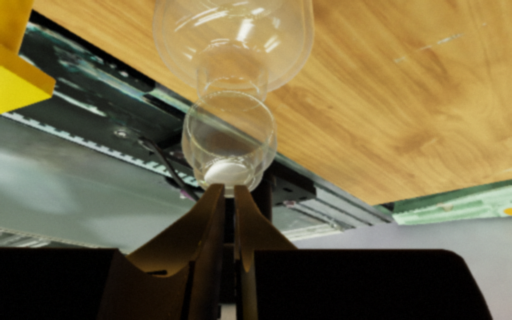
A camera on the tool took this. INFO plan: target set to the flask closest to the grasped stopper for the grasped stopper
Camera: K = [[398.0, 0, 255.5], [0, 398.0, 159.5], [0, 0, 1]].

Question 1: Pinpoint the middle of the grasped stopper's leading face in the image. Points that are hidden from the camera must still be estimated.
(230, 127)
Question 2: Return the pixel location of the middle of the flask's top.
(231, 96)
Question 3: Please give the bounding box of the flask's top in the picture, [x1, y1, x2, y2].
[198, 76, 265, 113]
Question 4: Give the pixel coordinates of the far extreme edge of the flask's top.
(231, 113)
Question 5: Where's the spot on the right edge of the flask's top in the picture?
(265, 97)
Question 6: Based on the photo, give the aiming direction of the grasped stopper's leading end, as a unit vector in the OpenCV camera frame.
[-0.02, -0.69, 0.72]
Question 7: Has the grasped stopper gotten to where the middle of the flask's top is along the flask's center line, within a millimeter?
no
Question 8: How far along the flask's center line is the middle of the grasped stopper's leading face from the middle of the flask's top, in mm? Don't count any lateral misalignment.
15 mm
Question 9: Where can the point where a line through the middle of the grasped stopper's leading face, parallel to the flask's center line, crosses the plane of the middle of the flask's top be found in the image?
(231, 97)
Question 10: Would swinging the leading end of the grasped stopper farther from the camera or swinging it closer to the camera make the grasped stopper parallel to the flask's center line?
closer
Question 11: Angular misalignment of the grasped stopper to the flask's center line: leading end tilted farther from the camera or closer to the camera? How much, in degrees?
farther, 22.4 degrees
